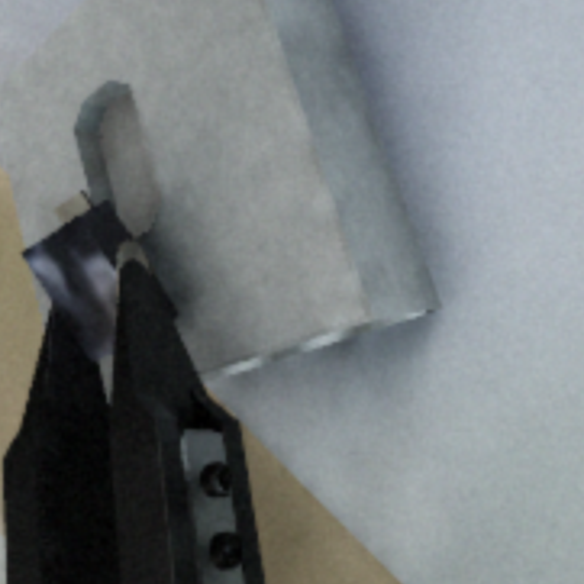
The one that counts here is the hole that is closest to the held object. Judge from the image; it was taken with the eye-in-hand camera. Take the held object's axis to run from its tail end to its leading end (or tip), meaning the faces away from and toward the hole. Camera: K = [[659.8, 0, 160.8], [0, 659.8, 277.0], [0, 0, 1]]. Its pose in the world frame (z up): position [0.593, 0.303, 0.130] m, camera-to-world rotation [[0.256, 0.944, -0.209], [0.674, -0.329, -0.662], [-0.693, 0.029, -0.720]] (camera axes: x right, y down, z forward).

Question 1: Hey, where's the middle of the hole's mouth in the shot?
[114, 162]
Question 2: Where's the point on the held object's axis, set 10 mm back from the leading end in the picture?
[93, 287]
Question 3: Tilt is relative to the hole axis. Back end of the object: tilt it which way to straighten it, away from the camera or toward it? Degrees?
Away from the camera, 12.7°
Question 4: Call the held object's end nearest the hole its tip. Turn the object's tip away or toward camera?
toward
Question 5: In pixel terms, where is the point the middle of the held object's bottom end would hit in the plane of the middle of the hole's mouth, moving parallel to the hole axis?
[144, 265]
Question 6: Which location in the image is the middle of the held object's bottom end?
[121, 266]
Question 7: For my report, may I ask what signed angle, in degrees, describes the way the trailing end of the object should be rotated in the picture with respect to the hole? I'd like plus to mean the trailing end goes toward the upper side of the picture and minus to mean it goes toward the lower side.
+22.2°
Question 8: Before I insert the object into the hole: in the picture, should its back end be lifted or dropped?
Lifted
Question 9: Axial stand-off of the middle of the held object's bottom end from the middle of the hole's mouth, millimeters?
6.4 mm
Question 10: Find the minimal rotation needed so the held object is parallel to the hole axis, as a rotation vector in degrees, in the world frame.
[1, -25, 0]
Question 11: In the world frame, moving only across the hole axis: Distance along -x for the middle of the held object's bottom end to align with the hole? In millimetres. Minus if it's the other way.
+24.2
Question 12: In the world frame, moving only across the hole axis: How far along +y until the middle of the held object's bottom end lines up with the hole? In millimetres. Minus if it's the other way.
-0.5
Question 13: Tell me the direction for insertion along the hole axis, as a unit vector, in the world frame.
[0.00, 0.00, -1.00]
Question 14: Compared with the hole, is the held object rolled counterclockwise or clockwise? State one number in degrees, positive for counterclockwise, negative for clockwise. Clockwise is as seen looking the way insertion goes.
-0.2
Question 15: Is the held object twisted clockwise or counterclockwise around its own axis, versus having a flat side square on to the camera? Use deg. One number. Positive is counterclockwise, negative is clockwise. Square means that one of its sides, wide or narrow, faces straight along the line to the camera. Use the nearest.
-6.7
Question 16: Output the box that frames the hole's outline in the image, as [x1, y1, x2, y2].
[74, 81, 160, 244]
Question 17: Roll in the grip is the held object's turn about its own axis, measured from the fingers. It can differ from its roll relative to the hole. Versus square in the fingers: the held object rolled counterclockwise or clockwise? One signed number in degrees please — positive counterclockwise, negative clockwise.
+0.6
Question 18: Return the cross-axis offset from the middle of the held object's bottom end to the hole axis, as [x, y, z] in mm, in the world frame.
[-24.2, -0.5, 0.0]
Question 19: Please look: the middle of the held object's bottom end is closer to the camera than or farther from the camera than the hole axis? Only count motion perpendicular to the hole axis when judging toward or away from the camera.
closer
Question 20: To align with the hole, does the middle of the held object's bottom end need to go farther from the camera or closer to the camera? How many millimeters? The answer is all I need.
farther, 10.8 mm
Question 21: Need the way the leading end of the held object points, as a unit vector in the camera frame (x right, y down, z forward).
[0.50, -0.42, 0.76]
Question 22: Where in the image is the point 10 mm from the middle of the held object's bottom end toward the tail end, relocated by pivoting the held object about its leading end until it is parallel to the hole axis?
[83, 267]
